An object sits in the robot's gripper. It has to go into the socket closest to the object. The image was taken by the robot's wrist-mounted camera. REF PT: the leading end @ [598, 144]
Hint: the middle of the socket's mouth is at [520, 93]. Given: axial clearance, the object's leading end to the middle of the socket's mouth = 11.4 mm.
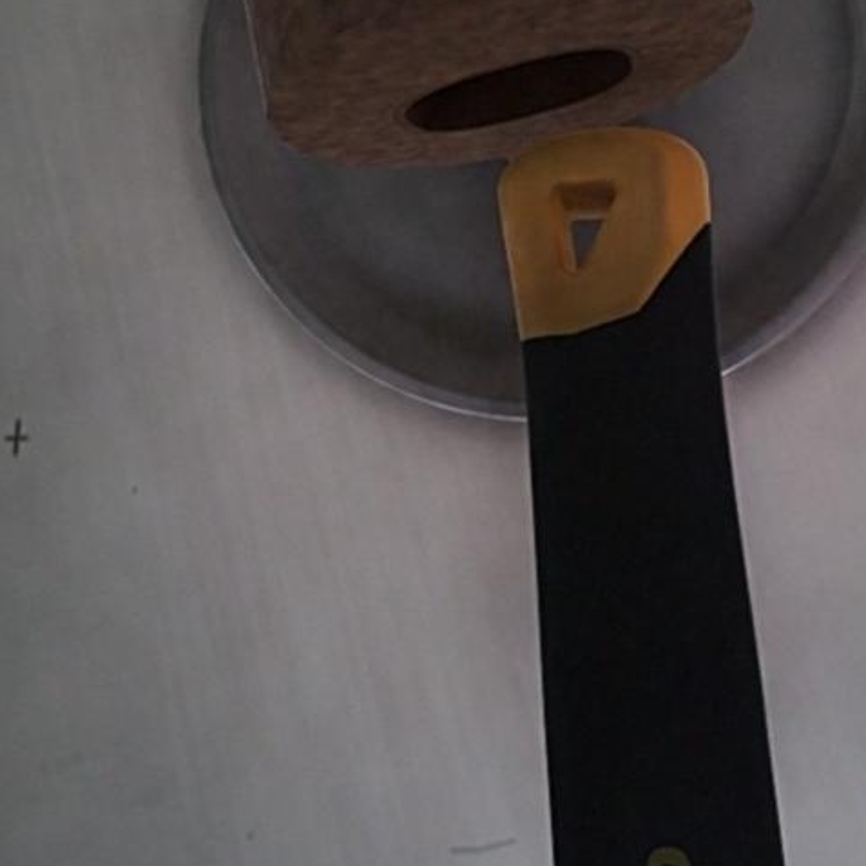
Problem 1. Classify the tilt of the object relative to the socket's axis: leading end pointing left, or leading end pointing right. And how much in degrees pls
right, 9°
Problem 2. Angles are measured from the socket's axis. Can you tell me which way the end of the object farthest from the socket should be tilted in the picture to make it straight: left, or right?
Right
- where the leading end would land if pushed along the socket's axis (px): [583, 84]
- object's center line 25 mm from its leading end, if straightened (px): [632, 279]
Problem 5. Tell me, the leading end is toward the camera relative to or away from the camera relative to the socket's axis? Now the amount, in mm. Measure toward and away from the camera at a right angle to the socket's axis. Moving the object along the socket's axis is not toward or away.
away, 4 mm
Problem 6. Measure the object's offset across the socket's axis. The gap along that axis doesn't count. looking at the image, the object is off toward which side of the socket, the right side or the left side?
the right side
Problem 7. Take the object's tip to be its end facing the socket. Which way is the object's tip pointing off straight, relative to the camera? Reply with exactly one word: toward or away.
away
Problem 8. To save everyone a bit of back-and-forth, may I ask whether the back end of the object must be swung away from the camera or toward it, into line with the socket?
Away
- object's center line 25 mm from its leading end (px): [609, 280]
